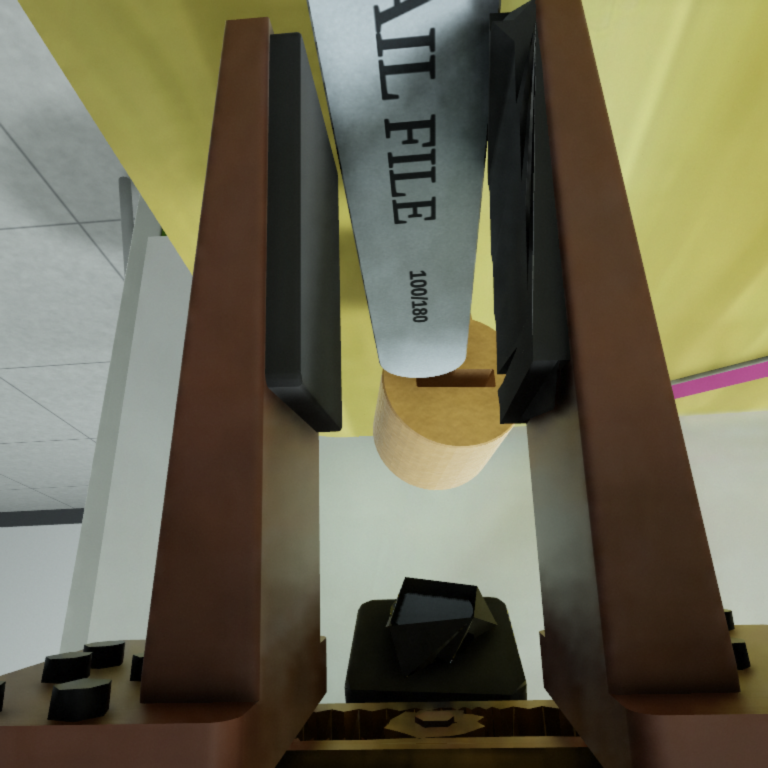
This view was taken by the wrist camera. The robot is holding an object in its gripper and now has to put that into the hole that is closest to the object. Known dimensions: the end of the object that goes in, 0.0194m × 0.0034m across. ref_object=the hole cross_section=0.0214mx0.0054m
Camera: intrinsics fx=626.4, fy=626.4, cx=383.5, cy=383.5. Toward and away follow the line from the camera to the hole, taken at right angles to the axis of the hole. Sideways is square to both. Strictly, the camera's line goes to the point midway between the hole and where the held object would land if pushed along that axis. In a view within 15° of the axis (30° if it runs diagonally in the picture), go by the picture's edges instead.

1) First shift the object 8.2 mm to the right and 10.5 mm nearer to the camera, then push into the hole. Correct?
No. That move goes the wrong way. Tilt the object's tail end 8 degrees to the right and 5 degrees further from the camera, pivoting on its leading end. Shift the object 8.2 mm to the right and 10.5 mm further from the camera. Then push it straight in.
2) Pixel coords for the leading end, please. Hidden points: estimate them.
(423, 371)
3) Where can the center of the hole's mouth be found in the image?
(455, 377)
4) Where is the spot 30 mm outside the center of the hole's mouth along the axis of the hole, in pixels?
(480, 319)
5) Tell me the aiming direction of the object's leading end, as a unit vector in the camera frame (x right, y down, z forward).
[0.08, 0.39, 0.92]
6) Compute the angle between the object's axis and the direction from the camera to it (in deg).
24
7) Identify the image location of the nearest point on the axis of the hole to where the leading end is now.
(468, 347)
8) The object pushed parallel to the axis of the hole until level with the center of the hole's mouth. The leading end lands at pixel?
(414, 400)
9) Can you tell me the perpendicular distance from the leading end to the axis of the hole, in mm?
13.3
